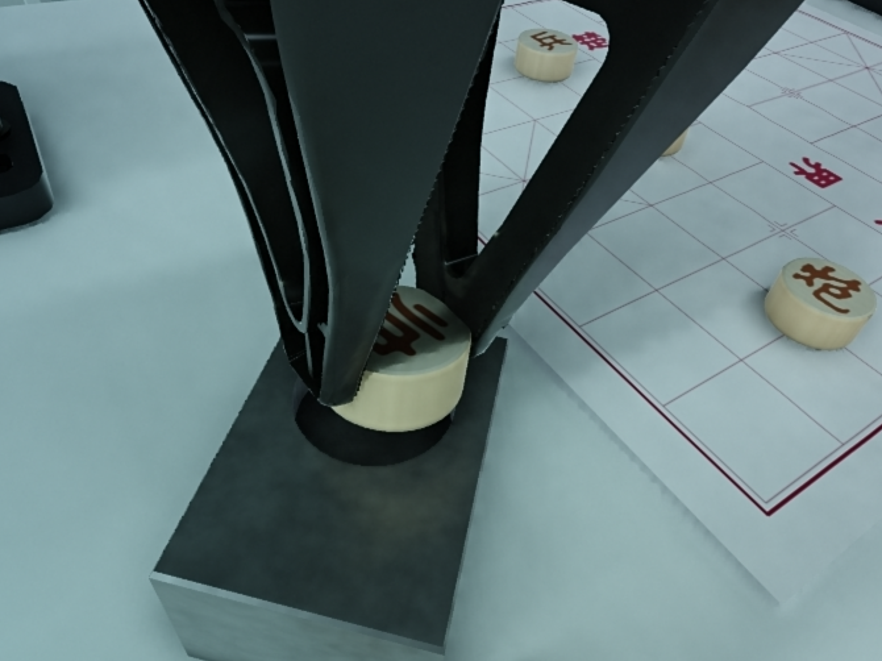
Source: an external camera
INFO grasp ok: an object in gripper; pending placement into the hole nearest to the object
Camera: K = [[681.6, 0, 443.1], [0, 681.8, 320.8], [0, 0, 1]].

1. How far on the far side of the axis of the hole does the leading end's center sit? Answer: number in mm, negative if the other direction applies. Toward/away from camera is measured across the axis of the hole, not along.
-0.9
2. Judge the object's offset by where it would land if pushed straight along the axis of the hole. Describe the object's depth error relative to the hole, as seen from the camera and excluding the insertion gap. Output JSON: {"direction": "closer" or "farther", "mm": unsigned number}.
{"direction": "closer", "mm": 0.9}
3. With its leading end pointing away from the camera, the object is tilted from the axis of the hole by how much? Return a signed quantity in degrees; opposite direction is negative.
-9
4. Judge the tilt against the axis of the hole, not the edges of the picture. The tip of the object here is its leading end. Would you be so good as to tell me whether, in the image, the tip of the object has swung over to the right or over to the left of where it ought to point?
It has swung 2° over to the left.
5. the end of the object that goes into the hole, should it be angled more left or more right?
right
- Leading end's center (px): (391, 382)
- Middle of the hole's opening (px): (374, 396)
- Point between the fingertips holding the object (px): (390, 356)
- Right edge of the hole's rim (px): (455, 398)
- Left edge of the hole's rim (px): (292, 393)
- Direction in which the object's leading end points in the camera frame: [-0.11, 0.80, 0.59]
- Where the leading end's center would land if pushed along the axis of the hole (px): (390, 400)
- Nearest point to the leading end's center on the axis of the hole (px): (375, 378)
